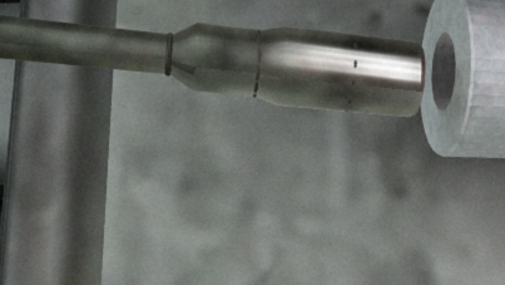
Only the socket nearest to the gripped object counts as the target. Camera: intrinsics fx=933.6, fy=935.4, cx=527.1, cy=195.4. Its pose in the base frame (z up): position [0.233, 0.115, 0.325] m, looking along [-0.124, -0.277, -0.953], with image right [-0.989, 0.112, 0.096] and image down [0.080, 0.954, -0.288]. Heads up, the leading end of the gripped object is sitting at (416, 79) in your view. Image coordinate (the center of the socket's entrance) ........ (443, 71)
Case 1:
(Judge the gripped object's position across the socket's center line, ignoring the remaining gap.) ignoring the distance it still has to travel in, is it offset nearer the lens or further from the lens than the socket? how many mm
nearer the lens, 4.3 mm

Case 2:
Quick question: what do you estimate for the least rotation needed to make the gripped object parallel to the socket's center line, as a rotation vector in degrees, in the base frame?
[-1, -1, 3]

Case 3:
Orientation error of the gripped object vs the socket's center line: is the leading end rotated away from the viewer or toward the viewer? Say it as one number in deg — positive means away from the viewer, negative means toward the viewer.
-3

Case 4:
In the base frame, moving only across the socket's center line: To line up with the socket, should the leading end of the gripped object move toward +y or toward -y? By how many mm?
3.5 mm -y

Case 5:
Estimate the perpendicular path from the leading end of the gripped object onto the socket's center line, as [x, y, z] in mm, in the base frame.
[0.9, -3.5, -3.0]

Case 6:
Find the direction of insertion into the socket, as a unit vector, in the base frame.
[-0.96, 0.00, -0.29]

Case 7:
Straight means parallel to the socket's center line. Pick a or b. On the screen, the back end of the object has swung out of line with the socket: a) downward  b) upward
b

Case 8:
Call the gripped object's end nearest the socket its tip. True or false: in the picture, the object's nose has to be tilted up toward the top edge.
True
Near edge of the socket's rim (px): (455, 72)
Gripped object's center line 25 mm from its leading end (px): (286, 66)
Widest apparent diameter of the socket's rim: 78 px
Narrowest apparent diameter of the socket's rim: 24 px
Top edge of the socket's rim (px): (444, 32)
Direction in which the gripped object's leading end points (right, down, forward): [0.93, 0.06, 0.35]
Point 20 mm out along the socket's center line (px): (344, 65)
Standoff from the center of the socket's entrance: 6.7 mm
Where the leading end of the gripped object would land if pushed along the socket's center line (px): (449, 81)
